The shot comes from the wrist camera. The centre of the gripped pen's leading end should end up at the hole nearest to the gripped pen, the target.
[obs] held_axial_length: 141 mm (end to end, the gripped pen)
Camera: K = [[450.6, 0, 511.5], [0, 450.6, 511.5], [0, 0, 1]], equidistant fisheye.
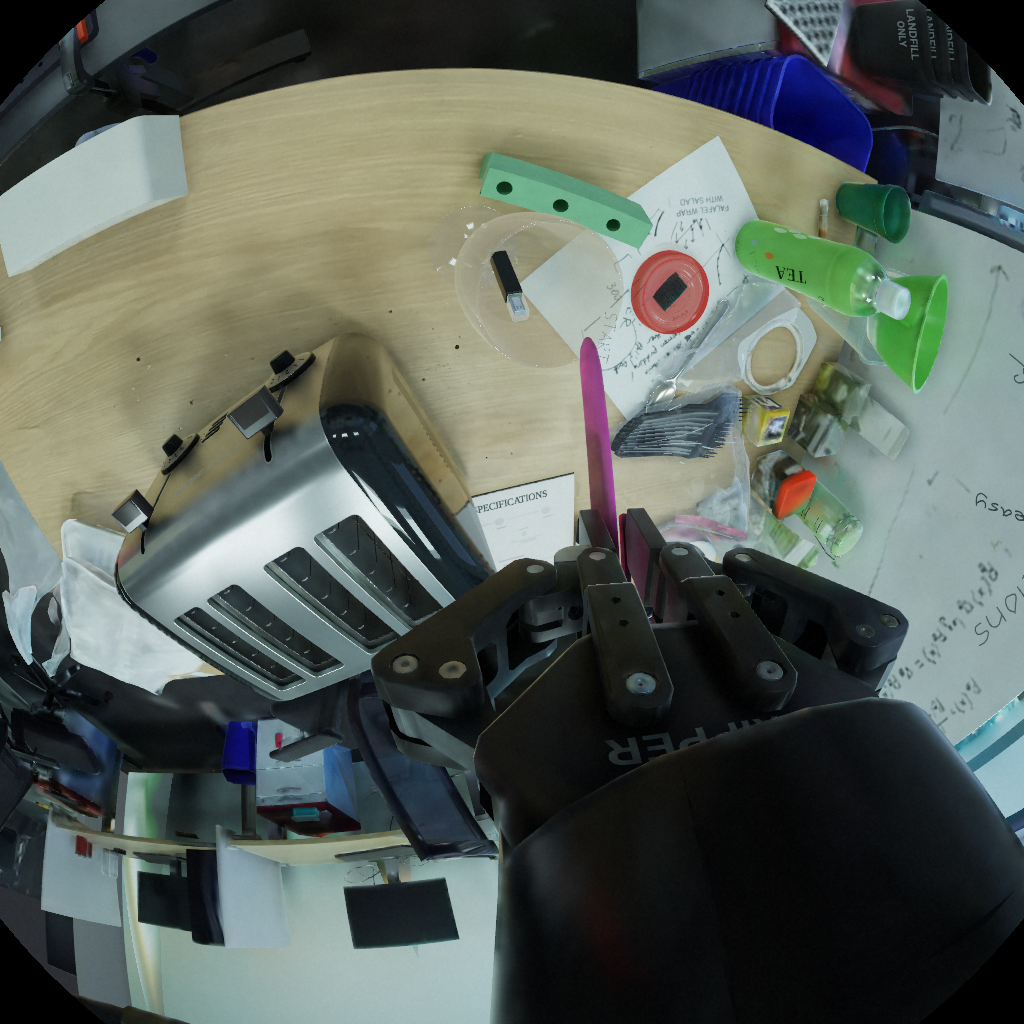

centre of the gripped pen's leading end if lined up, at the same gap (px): [587, 333]
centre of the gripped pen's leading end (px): [587, 337]

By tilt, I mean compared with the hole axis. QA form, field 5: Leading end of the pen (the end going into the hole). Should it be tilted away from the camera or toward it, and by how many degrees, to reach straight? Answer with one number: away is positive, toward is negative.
13°

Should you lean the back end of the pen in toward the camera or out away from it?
toward

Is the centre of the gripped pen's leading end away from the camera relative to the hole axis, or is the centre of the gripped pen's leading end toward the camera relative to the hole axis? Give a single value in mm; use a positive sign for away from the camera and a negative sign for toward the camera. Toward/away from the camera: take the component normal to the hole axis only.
+2

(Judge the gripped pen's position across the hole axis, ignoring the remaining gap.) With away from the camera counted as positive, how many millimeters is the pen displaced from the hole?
2 mm
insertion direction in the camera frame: [0.01, -0.87, 0.50]
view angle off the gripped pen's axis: 52°
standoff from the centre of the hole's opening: 166 mm
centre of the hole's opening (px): [560, 205]
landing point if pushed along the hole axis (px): [560, 208]
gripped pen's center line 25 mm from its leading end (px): [592, 381]
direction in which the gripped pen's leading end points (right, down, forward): [-0.01, -0.96, 0.29]
